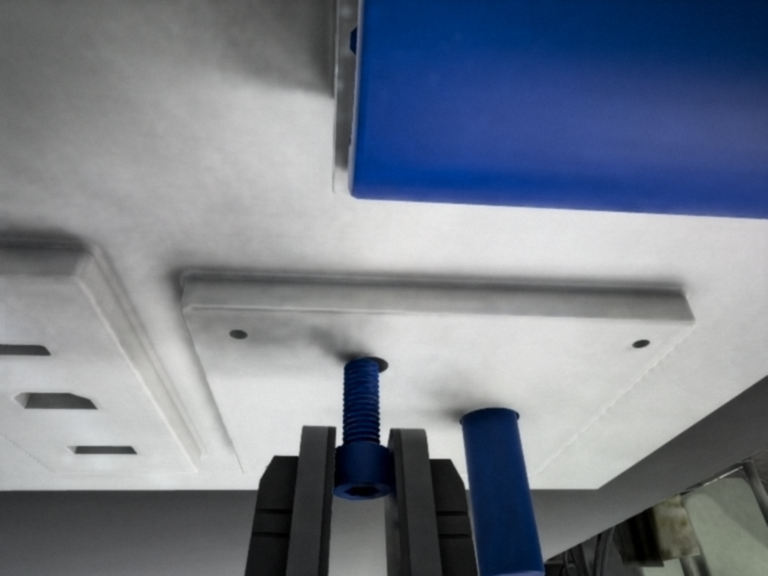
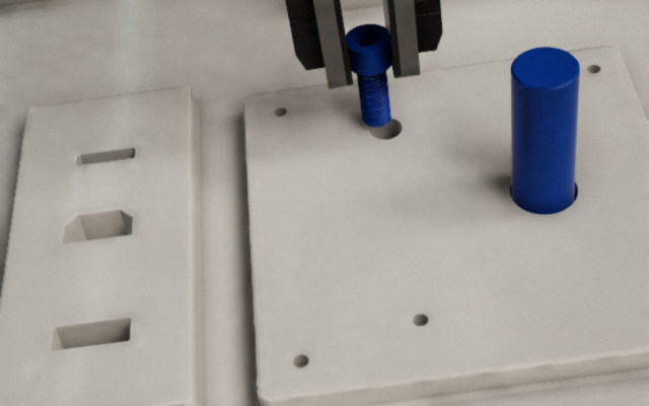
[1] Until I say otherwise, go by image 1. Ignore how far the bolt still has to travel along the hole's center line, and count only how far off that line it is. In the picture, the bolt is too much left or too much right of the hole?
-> Too much left
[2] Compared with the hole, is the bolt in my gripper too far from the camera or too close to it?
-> It's too close to the camera.
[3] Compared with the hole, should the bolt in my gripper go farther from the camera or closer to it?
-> It should go farther from the camera.
